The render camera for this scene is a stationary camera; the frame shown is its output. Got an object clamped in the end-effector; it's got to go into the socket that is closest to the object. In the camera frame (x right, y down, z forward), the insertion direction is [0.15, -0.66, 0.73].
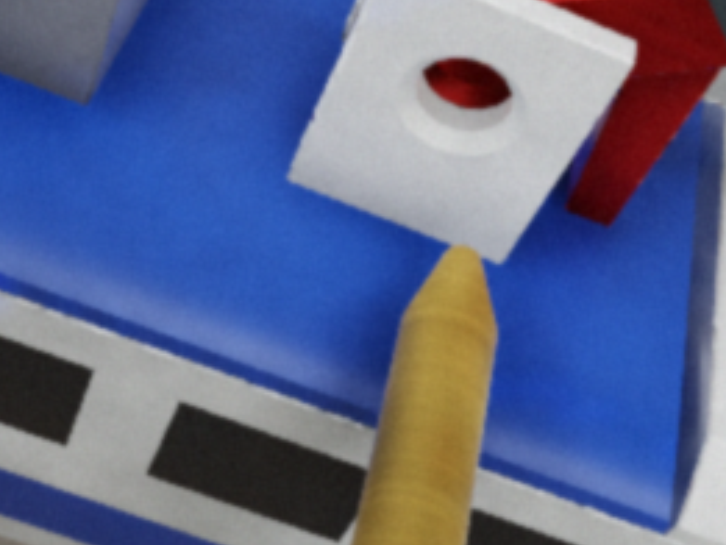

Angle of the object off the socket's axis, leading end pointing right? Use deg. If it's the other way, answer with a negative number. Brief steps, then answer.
Leading end at [462, 258]
20 mm back along its center line: [425, 452]
If it were straight, that would be at [413, 458]
The difference has a component of 10.5 px right
At about 13.29 px/mm, that's 10.5 / 13.29 = 0.8 mm
Its rear end leans asin(0.8 / 20) = 2° that way, so its leading end points left
So: -2

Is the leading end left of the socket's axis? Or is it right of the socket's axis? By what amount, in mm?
3.4 mm right

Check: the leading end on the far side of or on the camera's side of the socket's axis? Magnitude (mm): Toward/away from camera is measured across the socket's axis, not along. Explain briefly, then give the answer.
Leading end at [462, 258], socket at [461, 104]
Gap along the axis ≈ 9.5 mm
Pushed straight in, it lands at [481, 179]
Its miss has a component of 67.2 px away from the camera
Scale that way ≈ 7.86 px/mm
Offset = 67.2 / 7.86 = 8.5 mm
So: 8.5 mm to the far side

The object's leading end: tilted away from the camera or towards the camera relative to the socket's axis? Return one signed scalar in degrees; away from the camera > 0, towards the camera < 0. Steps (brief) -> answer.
Leading end at [462, 258]
20 mm back along its center line: [425, 452]
If it were straight, that would be at [413, 458]
The difference has a component of 8.0 px towards the camera
At about 7.25 px/mm, that's 8.0 / 7.25 = 1.1 mm
Its rear end leans asin(1.1 / 20) = 3° that way, so its leading end points away from the camera
So: +3
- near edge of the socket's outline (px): [472, 62]
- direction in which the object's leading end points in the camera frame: [0.10, -0.63, 0.77]
